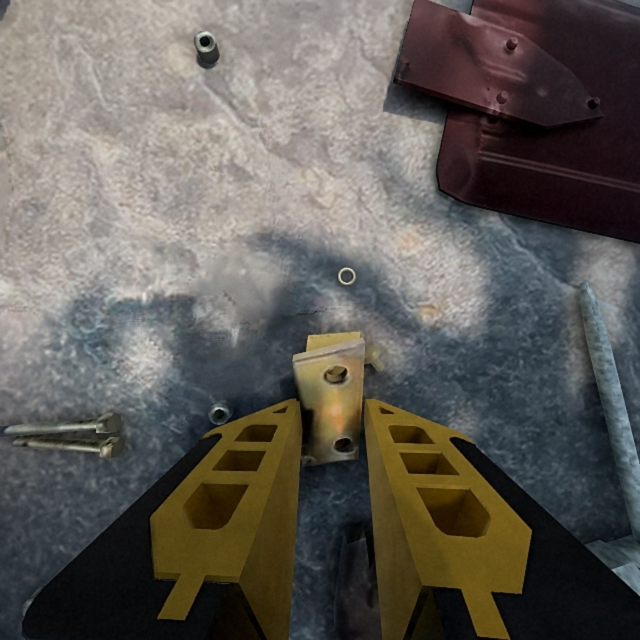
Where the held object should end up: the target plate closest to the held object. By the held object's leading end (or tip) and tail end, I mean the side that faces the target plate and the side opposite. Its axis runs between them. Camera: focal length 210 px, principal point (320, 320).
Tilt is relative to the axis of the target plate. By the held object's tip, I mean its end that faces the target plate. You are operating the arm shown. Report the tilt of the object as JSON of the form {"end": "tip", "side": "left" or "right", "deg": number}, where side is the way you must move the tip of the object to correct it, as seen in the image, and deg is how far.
{"end": "tip", "side": "left", "deg": 5}
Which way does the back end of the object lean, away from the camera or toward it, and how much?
Away from the camera, 24 degrees.
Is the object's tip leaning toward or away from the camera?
It's leaning toward the camera.
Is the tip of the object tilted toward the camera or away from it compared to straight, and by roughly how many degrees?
Toward the camera, 24°
